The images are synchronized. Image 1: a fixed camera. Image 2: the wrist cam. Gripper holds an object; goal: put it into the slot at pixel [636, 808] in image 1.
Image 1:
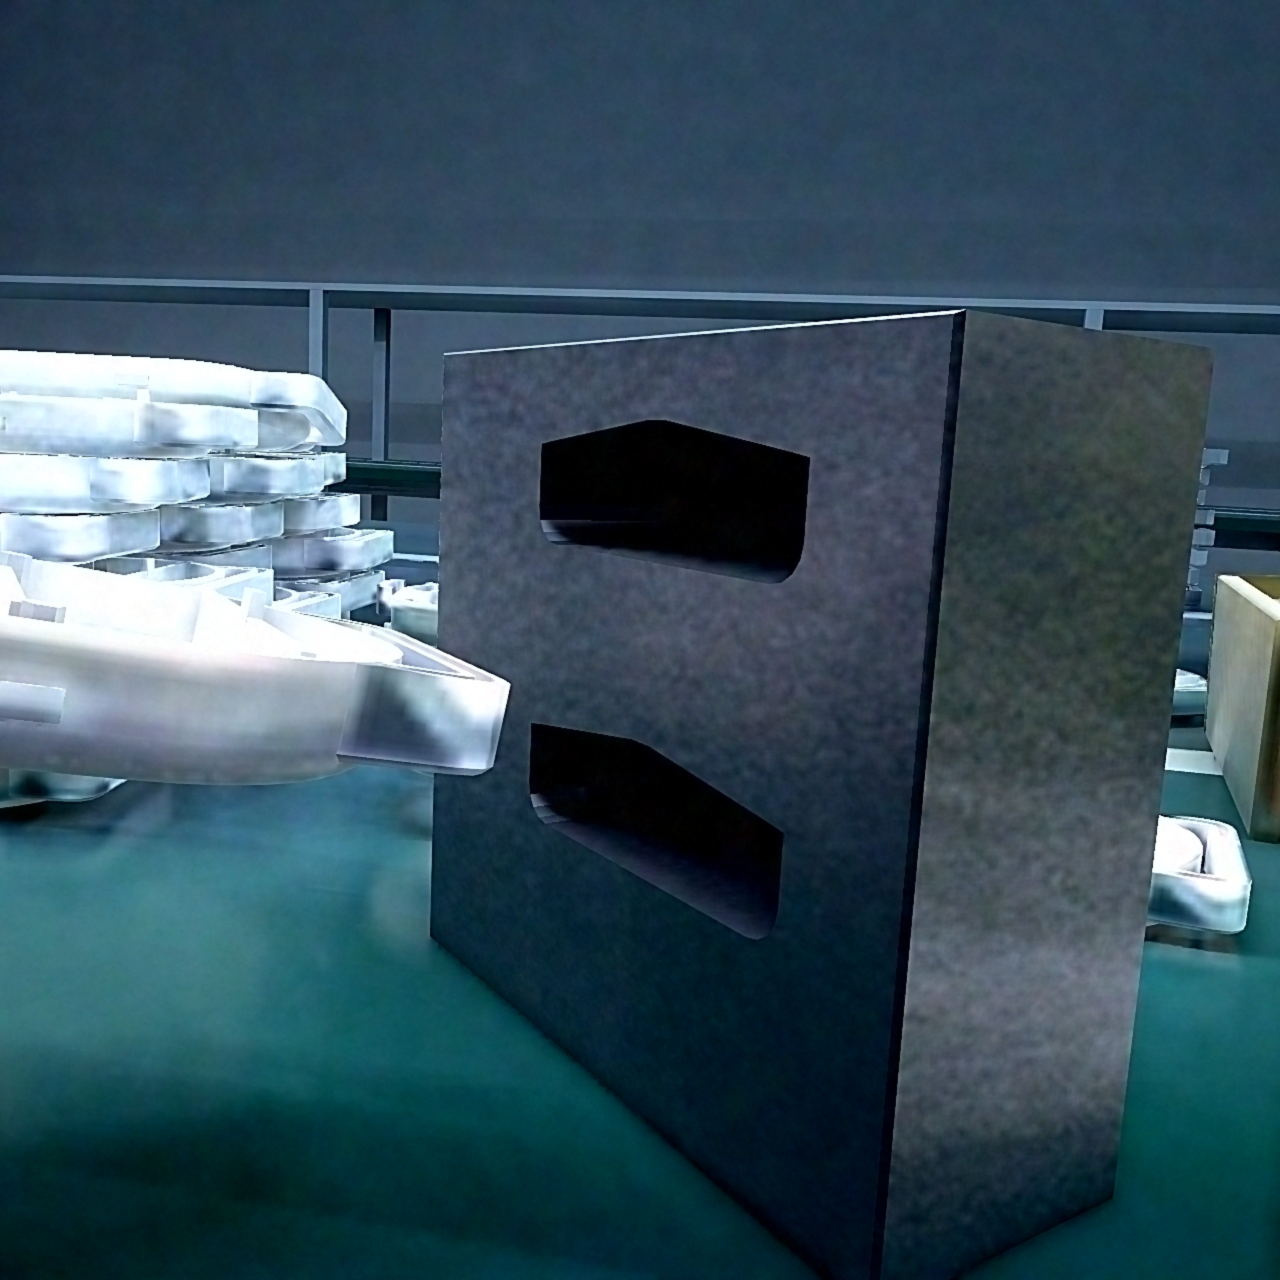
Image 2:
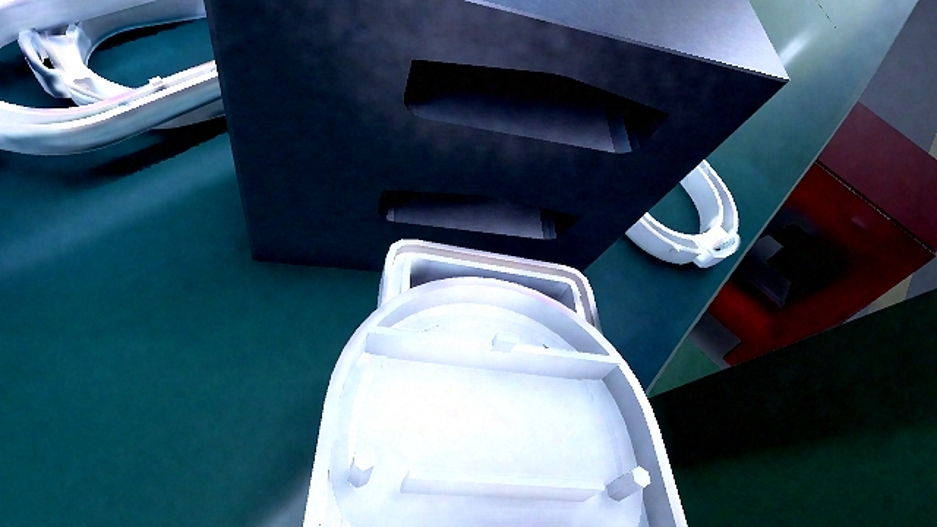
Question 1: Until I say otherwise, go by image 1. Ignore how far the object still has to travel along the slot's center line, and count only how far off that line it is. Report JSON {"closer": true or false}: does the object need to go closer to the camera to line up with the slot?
{"closer": true}
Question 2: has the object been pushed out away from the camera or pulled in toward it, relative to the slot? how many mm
pushed out away from the camera, 1.0 mm
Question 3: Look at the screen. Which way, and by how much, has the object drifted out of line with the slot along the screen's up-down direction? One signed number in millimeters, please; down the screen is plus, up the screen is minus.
-17.8 mm
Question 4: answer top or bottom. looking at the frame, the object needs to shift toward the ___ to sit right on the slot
bottom
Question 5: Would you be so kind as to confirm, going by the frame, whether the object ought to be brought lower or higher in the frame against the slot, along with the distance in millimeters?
Lower, 17.8 mm
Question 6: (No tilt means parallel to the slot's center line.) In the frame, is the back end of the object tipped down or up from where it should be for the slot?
up
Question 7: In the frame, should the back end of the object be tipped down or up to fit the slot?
down
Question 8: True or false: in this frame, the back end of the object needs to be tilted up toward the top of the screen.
False
